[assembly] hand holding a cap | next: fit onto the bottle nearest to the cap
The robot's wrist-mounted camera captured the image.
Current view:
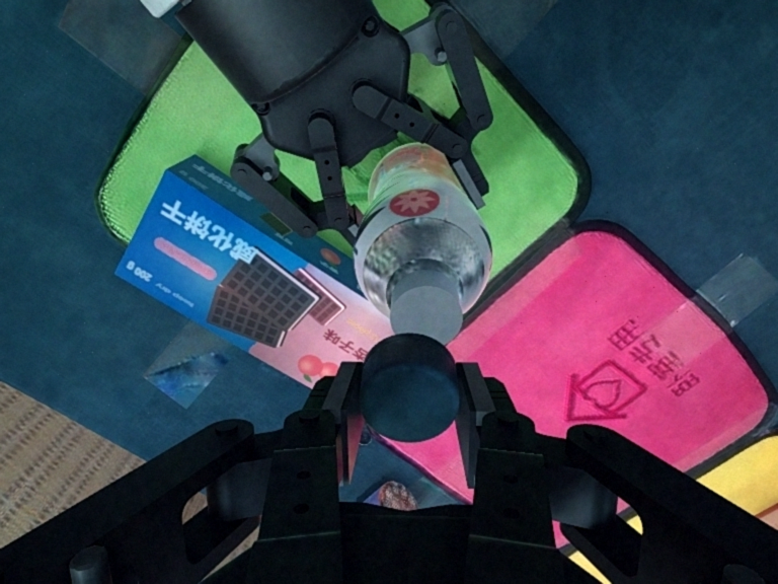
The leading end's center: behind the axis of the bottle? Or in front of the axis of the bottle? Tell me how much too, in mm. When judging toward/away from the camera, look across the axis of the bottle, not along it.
Behind, 8.0 mm

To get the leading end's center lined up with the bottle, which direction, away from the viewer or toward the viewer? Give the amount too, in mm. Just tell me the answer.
Toward, 8.0 mm

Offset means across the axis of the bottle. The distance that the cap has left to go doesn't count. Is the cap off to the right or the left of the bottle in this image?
The left

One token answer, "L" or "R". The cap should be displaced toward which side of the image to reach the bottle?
R
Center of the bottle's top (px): (426, 319)
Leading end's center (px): (409, 372)
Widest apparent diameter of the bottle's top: 73 px
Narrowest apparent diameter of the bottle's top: 64 px
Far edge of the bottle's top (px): (427, 350)
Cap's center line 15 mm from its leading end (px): (409, 401)
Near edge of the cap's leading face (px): (407, 331)
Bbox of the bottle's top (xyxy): [390, 286, 462, 349]
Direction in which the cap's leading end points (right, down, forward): [0.05, -0.44, 0.90]
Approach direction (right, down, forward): [0.04, -0.43, 0.90]
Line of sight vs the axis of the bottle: 29°
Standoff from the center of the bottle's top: 22.4 mm
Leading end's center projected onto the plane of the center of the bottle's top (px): (409, 338)
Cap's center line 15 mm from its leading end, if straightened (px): (409, 401)
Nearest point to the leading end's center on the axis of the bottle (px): (428, 352)
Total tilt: 1°
